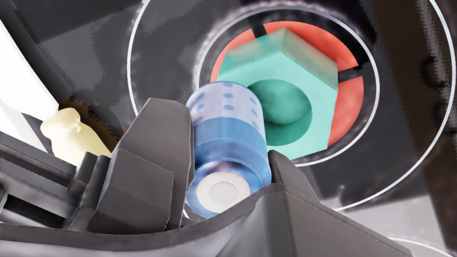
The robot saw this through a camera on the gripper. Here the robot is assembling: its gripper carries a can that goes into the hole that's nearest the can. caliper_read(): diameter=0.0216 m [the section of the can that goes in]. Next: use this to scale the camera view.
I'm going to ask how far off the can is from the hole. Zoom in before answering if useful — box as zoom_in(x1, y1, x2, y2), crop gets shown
zoom_in(100, 0, 350, 250)
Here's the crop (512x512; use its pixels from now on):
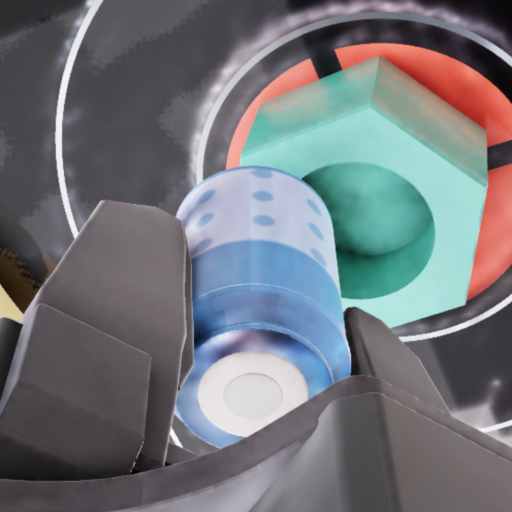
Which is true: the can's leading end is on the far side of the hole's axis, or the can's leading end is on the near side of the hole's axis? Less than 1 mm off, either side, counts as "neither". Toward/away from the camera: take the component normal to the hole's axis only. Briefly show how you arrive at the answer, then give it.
Leading end at (253, 233), hole at (355, 233)
Gap along the axis ≈ 14.0 mm
Pushed straight in, it lands at (268, 185)
Its miss has a component of 25.3 px to the near side
Scale that way ≈ 5.93 px/mm
Offset = 25.3 / 5.93 = 4.3 mm
So: Near side
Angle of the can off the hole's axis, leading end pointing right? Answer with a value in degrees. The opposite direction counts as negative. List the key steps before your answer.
Leading end at (253, 233)
30 mm back along its center line: (253, 369)
If it were straight, that would be at (209, 365)
The difference has a component of 43.4 px right
At about 8.85 px/mm, that's 43.4 / 8.85 = 4.9 mm
Its tail end leans asin(4.9 / 30) = 9° that way, so its leading end points left
So: -9
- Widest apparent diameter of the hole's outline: 159 px
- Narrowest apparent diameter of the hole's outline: 136 px
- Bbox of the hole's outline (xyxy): [277, 162, 435, 299]
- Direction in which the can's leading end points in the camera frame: [-0.01, -0.54, 0.84]
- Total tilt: 9°
